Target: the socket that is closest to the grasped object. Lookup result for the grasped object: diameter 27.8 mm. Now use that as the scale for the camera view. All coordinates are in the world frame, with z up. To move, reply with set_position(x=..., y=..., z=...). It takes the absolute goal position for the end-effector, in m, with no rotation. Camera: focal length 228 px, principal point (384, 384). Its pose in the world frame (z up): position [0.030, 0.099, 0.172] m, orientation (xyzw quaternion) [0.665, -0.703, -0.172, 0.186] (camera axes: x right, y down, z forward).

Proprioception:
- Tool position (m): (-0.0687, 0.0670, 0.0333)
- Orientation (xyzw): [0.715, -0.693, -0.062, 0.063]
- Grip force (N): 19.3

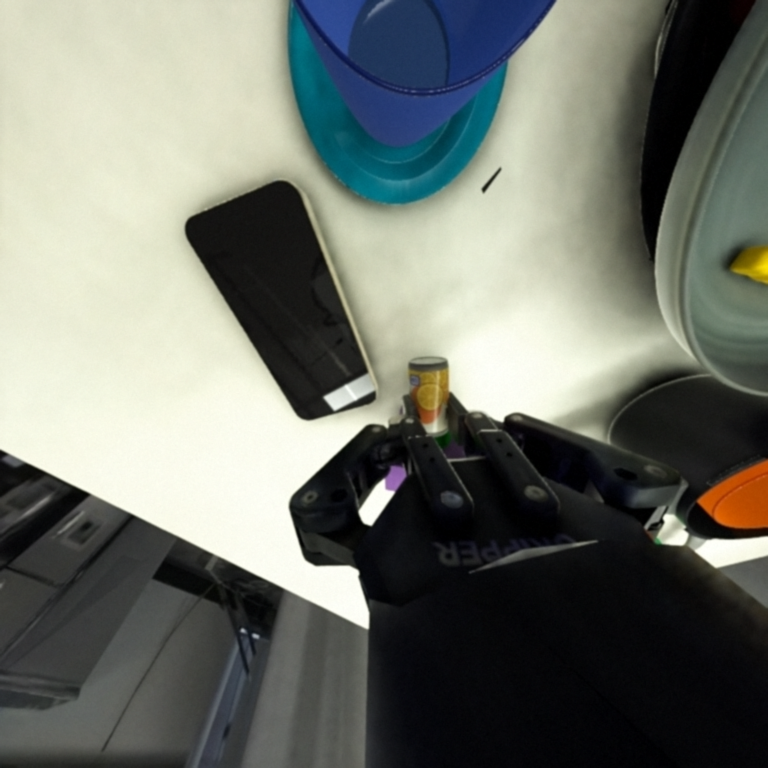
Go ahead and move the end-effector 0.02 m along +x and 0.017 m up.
set_position(x=-0.0487, y=0.0670, z=0.0503)
